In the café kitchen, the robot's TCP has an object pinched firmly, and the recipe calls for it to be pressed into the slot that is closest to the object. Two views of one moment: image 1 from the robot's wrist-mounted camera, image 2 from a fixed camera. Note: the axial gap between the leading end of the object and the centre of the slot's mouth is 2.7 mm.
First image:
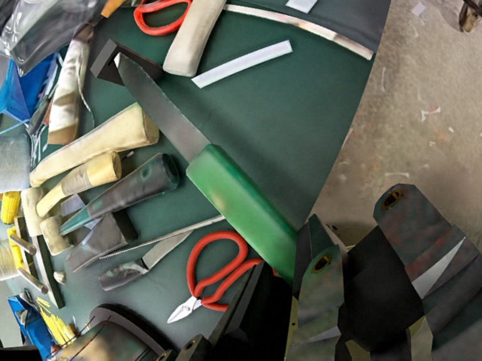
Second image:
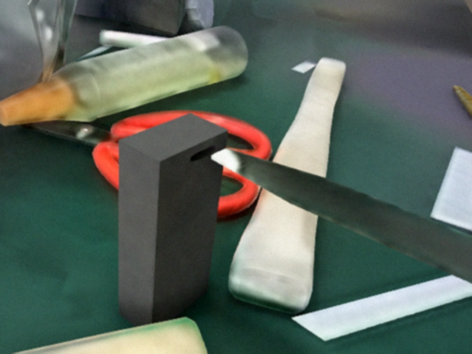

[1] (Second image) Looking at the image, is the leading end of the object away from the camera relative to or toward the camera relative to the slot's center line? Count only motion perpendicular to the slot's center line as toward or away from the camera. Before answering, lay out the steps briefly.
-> The second image: leading end at (219, 153), slot at (202, 154)
The first image: leading end at (117, 56), slot at (112, 59)
Let g be the gap along the axis, d the offset away from the second image's camera, and s the offset downward in the second image
s ≈ -2.5 mm
In the second image it looks 4.6 mm out along the axis: 0.84 g + 0.54 d + 0.01 s = 4.6
In the first image it looks 4.9 mm across the axis (right is positive): 0.96 d - 0.28 s = 4.9
Solving: g = 2.7 mm, d = 4.4 mm
So: away
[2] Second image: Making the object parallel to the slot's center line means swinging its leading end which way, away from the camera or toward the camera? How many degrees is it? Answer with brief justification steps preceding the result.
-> If it were straight, the object would be seen about 59° from end-on
It's seen about 57° from end-on
Its back end leans 59 - 57 = 2° toward the camera, so its leading end points away from the camera
So: toward, 2 degrees
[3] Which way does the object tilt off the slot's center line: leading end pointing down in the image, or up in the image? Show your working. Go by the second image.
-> Leading end at (219, 153)
50 mm back along its center line: (359, 212)
If it were straight, that would be at (357, 220)
The difference has a component of 7.6 px up in the image
At about 3.6 px/mm, that's 7.6 / 3.6 = 2.1 mm
Its back end leans asin(2.1 / 50) = 2° that way, so its leading end points down in the image
So: down
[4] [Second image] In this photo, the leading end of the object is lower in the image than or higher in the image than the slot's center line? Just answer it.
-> higher
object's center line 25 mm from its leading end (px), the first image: (128, 68)
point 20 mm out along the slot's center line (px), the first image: (121, 70)
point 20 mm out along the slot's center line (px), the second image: (253, 178)
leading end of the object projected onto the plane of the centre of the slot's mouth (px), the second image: (212, 150)
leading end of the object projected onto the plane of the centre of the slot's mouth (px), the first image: (115, 54)
